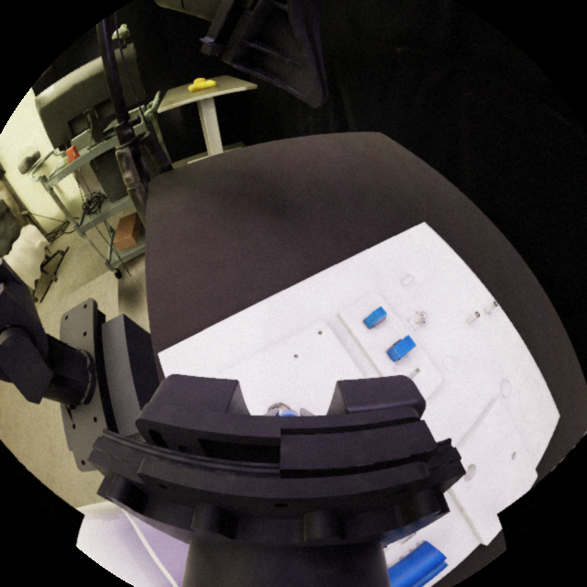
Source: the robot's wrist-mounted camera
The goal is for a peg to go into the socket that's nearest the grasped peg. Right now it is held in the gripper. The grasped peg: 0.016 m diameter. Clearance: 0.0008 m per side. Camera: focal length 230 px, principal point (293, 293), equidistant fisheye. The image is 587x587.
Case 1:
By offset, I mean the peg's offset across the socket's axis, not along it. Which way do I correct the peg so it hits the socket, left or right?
left
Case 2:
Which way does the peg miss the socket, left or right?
right
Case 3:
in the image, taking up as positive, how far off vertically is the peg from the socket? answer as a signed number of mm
-2.3 mm
